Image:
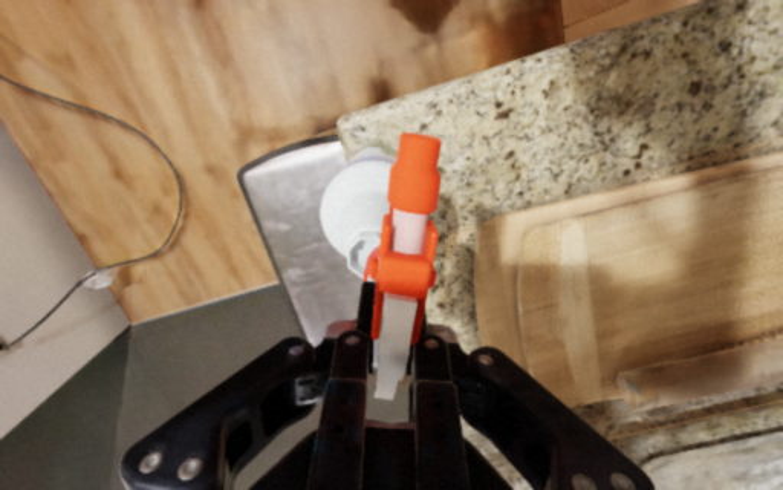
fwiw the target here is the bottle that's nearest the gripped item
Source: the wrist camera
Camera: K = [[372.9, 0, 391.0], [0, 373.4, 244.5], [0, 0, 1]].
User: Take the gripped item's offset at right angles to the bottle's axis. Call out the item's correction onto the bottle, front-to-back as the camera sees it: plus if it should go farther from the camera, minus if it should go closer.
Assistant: -3 mm
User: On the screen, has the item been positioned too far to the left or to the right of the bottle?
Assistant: It has been positioned too far to the right.
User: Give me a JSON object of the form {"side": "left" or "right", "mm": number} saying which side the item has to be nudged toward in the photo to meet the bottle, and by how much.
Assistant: {"side": "left", "mm": 14}
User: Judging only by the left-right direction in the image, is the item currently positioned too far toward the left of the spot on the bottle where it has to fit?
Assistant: No
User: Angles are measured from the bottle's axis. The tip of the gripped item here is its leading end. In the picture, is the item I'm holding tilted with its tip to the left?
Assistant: No
